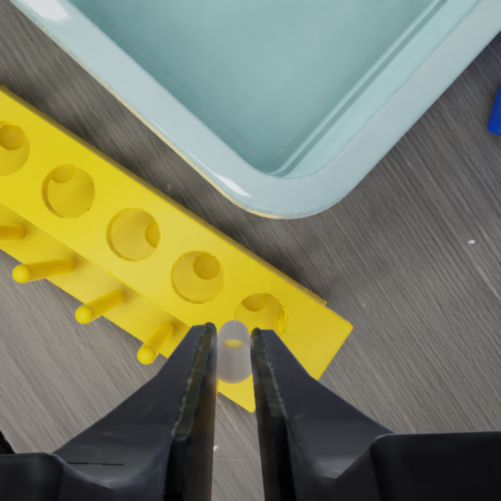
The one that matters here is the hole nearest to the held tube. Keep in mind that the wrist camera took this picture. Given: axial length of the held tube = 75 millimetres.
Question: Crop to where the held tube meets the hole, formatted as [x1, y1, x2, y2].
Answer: [150, 230, 340, 420]
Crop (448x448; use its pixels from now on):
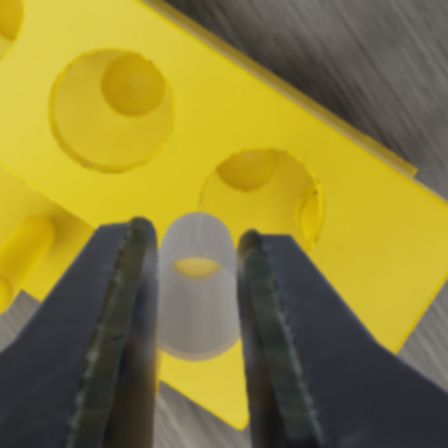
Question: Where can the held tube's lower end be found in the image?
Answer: (197, 244)
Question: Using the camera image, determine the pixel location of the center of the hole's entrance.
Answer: (261, 209)
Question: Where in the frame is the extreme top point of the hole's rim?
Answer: (261, 148)
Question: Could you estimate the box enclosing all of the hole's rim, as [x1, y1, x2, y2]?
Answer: [200, 148, 323, 270]
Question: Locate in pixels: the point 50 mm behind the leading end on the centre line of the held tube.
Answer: (196, 279)
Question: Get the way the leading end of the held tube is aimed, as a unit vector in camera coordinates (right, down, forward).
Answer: [-0.03, 0.06, 1.00]
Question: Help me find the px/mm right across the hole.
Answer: 5.6
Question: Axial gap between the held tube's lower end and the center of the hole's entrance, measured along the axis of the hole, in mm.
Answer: Hard to tell when looking along the axis: roughly 4 to 29 mm. A side view would settle it.
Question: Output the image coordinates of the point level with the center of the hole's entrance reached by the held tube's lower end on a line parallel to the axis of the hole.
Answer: (197, 228)
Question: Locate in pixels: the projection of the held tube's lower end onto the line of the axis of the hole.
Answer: (266, 223)
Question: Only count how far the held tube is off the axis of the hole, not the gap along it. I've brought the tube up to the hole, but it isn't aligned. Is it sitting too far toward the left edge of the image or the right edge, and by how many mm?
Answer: The left edge, 11.3 mm
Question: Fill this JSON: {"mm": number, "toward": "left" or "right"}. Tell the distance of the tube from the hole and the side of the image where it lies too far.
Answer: {"mm": 11.3, "toward": "left"}
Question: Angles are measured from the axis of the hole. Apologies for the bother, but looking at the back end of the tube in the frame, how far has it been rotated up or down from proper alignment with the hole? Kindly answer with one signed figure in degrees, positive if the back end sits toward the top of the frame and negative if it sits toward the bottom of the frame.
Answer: +5°
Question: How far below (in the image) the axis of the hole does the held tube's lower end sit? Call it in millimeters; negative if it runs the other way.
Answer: 3.4
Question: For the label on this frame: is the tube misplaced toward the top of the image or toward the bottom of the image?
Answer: Bottom
